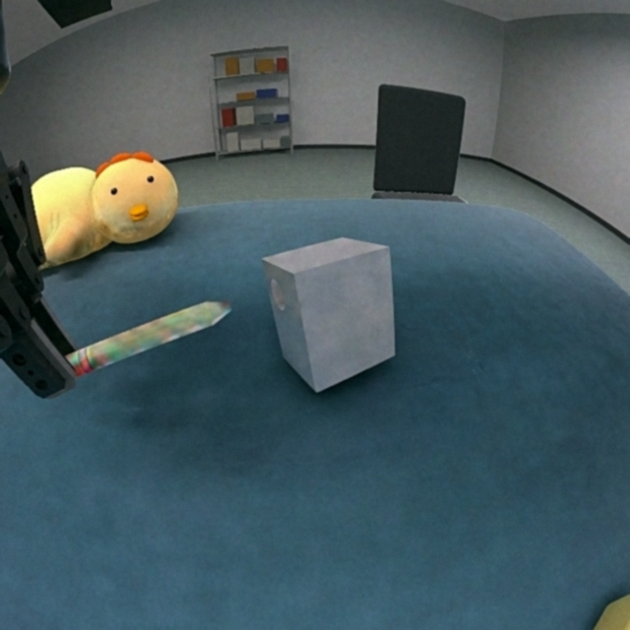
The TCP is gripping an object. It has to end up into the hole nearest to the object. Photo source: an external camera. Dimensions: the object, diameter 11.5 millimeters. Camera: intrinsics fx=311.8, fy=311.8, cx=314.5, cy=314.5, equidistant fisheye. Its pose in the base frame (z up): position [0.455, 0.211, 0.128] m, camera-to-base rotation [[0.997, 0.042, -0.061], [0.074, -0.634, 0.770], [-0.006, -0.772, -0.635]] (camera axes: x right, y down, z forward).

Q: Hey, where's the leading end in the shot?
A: [230, 305]

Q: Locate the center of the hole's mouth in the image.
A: [277, 294]

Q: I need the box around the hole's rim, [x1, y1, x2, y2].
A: [271, 279, 284, 310]

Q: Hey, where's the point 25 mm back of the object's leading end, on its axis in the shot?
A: [181, 323]

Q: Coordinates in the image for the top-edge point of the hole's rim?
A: [272, 279]

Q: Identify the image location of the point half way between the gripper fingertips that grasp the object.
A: [55, 365]

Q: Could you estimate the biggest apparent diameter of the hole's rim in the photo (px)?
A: 33

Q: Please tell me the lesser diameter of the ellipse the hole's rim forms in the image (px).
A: 9

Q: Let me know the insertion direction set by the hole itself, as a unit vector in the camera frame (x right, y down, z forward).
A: [0.87, -0.31, 0.37]

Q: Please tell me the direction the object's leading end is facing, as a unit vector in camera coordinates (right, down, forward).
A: [0.87, -0.33, 0.36]

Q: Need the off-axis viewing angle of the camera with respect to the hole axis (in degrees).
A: 73.4

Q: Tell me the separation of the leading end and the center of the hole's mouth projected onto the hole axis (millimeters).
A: 21.1

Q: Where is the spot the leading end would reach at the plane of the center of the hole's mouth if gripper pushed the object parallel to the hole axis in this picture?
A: [270, 292]

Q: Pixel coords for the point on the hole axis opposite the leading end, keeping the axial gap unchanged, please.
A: [234, 308]

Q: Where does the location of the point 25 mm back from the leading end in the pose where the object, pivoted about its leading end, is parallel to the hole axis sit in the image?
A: [181, 322]

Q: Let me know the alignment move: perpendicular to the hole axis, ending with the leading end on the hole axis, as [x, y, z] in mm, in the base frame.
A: [5.4, -8.2, 5.0]

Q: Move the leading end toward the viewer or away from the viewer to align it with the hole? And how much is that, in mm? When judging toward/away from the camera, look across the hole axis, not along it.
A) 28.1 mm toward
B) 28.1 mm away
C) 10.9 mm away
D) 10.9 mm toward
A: D

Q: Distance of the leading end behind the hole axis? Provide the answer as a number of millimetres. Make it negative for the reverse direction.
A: 10.9

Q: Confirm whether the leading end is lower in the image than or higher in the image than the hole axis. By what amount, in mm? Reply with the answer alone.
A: 1.9 mm higher

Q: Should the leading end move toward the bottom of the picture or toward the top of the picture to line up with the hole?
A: Down

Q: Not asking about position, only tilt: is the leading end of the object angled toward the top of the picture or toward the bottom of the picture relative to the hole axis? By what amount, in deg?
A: 1.2° up

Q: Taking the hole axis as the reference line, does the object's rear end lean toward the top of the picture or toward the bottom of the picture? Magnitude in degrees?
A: 1.2° down

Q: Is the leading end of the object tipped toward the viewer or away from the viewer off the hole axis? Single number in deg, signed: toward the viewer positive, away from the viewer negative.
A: 0.7
